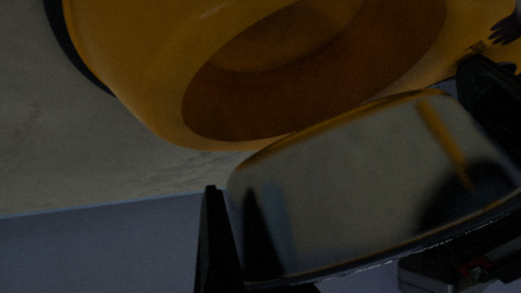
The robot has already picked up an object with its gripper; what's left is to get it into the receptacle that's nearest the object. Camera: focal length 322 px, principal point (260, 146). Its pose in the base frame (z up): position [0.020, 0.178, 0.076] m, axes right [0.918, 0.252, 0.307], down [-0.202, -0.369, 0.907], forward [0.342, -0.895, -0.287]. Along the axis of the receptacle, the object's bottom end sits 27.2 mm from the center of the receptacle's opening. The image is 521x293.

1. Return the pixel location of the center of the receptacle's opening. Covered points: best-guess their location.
(310, 86)

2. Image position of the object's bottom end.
(327, 136)

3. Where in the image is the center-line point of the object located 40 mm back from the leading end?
(362, 219)

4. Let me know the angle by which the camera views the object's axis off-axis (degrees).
82°

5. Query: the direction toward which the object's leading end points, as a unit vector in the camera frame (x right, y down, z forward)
[-0.35, -0.92, 0.18]

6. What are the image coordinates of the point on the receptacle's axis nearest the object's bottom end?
(330, 135)

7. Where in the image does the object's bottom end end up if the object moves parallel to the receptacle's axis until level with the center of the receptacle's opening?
(307, 87)

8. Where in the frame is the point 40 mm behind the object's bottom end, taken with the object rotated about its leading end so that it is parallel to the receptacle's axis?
(361, 220)

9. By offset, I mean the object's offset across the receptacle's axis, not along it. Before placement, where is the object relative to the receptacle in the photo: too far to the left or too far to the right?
It's too far to the left.

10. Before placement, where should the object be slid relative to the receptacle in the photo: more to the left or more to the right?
It should be slid more to the right.

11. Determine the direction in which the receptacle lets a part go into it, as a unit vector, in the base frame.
[0.00, 0.00, -1.00]

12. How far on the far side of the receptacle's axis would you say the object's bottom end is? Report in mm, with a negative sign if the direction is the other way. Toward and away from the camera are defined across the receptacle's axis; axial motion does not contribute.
-0.7

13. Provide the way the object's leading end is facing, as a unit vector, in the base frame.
[-0.07, 0.09, -0.99]

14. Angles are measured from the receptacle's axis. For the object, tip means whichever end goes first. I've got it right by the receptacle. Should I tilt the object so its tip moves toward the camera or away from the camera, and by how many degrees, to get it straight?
Tip away from the camera, 6°
